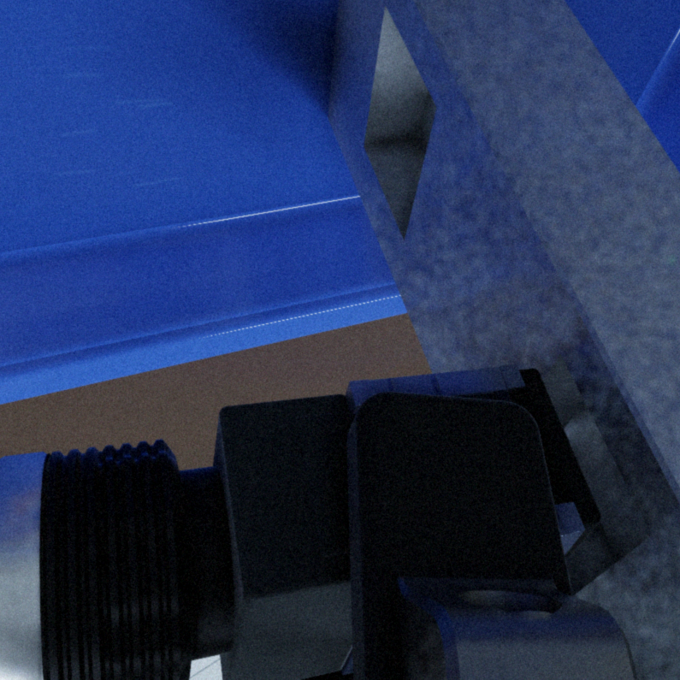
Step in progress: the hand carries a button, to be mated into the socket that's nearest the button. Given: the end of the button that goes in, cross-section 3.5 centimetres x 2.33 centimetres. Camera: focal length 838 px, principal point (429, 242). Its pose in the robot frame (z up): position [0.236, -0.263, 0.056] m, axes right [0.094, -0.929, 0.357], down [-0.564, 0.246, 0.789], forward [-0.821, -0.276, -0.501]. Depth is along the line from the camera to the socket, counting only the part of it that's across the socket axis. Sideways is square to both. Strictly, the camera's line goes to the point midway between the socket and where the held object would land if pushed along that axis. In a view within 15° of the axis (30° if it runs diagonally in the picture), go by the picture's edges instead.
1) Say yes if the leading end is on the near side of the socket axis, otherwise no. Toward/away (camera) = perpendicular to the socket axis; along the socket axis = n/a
no
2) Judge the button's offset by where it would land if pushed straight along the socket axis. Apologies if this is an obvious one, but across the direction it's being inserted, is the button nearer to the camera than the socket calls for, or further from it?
further
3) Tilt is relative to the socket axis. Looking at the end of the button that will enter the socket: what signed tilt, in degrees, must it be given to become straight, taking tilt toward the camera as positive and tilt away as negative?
5°
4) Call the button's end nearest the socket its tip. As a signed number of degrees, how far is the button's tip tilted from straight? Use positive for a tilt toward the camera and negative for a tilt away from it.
-5°
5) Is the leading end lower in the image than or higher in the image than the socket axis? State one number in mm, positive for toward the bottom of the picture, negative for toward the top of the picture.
0.4
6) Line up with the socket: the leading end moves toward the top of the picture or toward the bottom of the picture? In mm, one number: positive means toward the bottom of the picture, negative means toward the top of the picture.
-0.4
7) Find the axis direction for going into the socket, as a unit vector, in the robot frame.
[-0.07, -1.00, 0.00]
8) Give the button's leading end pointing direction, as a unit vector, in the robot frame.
[-0.19, -0.97, 0.12]
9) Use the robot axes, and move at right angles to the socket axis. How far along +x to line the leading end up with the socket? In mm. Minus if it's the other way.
2.4
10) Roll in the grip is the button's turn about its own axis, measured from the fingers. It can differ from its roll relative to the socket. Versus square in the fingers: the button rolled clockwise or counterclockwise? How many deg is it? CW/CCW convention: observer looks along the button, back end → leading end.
1° counterclockwise
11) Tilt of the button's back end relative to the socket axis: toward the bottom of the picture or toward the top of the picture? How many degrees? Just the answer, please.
8° up
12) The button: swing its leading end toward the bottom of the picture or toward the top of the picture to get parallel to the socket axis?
up
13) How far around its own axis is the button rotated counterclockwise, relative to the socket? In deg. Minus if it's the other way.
8
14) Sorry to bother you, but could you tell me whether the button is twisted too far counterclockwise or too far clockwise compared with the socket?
Counterclockwise
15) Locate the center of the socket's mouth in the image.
(560, 488)
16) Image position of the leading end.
(525, 503)
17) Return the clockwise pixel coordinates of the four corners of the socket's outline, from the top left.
(560, 353), (651, 535), (560, 605), (496, 455)
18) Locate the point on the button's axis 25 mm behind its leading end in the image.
(351, 533)
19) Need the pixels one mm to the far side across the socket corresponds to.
2.9
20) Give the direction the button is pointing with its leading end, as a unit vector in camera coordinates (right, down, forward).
[0.93, -0.04, 0.36]
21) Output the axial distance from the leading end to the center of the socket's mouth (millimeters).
4.6
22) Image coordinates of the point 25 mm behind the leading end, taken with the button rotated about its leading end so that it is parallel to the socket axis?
(353, 563)
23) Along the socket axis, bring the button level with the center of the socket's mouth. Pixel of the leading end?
(554, 493)
